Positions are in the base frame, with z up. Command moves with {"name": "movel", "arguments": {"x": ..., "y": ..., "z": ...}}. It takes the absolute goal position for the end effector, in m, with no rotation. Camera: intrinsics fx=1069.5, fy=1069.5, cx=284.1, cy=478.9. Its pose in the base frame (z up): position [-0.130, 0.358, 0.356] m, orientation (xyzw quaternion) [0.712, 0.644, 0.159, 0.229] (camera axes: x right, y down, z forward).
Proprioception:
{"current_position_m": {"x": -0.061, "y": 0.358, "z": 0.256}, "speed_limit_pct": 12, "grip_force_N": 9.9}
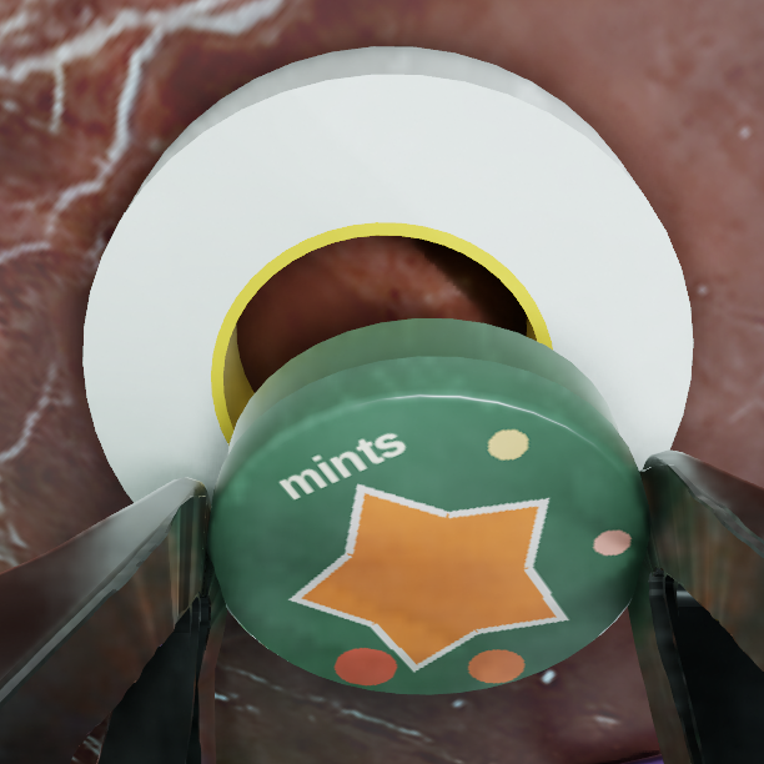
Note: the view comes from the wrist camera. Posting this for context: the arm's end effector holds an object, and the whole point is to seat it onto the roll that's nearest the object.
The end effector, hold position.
{"name": "movel", "arguments": {"x": -0.061, "y": 0.358, "z": 0.256}}

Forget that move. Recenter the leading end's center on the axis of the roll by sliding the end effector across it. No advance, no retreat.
{"name": "movel", "arguments": {"x": -0.070, "y": 0.354, "z": 0.256}}
